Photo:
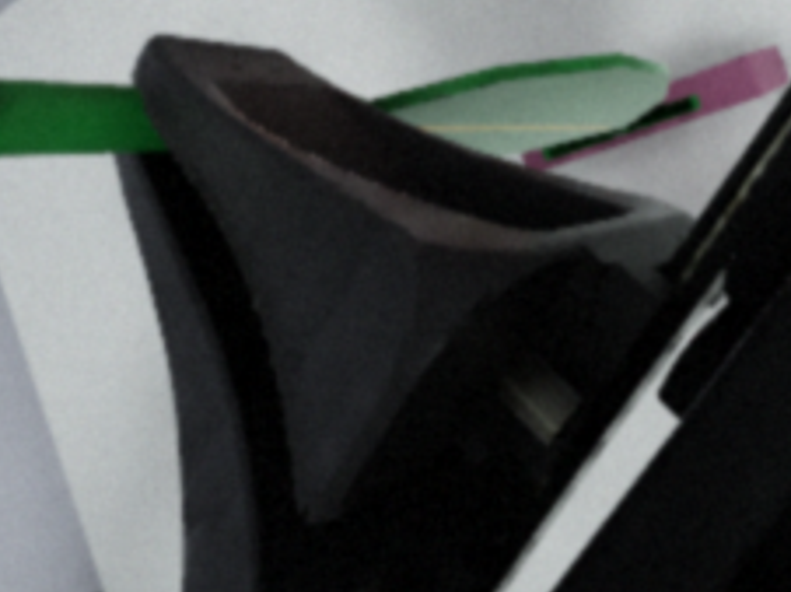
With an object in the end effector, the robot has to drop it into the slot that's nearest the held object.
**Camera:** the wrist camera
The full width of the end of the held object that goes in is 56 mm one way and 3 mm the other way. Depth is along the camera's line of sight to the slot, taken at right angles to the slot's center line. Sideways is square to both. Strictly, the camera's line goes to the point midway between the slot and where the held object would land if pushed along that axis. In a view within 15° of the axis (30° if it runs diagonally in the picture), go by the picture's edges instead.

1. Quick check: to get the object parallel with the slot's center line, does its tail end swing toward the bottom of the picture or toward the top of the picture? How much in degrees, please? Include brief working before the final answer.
Leading end at (624, 122)
50 mm back along its center line: (541, 122)
If it were straight, that would be at (544, 154)
The difference has a component of 31.2 px toward the top of the picture
At about 3.8 px/mm, that's 31.2 / 3.8 = 8.2 mm
Its tail end leans asin(8.2 / 50) = 9° that way, so its leading end points toward the bottom of the picture
Answer: 9 degrees down

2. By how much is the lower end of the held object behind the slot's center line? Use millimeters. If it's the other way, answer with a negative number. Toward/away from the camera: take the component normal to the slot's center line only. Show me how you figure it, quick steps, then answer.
Leading end at (624, 122), slot at (617, 129)
Gap along the axis ≈ 5.3 mm
Pushed straight in, it lands at (630, 120)
Its miss has a component of 16.0 px toward the viewer
Scale that way ≈ 2.66 px/mm
Offset = 16.0 / 2.66 = 6.0 mm
Answer: -6.0

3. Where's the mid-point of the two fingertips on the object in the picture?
(194, 99)

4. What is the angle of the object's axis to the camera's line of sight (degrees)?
26
